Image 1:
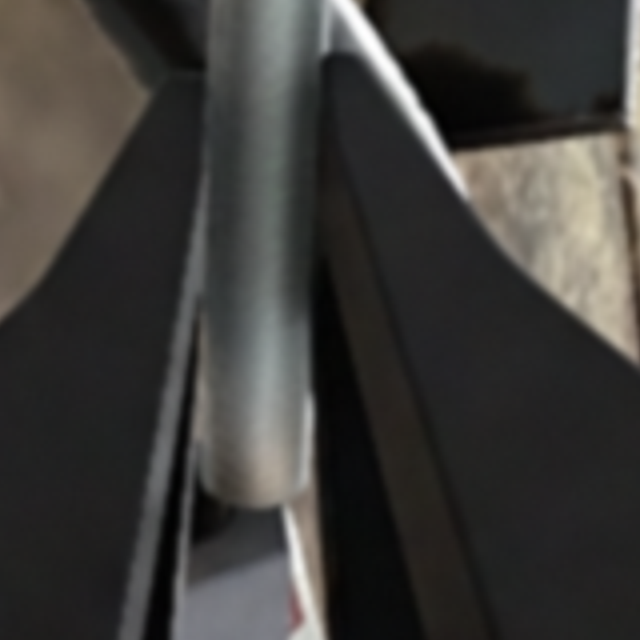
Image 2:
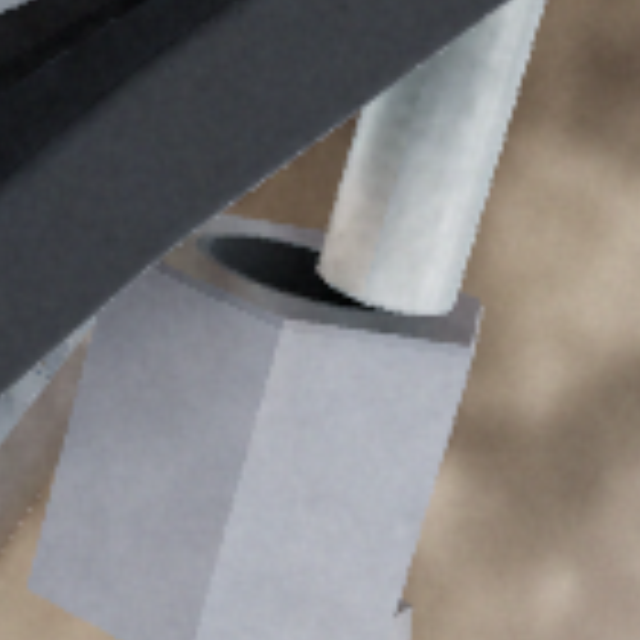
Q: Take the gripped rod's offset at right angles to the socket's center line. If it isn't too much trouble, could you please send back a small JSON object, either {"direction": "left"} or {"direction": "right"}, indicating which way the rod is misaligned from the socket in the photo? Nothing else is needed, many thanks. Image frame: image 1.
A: {"direction": "right"}
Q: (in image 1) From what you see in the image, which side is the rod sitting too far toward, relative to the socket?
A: The right
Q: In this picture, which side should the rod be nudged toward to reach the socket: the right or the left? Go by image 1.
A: It should be nudged toward the left.
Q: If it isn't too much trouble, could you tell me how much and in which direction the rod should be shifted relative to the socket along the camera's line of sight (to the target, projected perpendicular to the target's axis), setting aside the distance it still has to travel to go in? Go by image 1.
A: 1 mm toward the camera
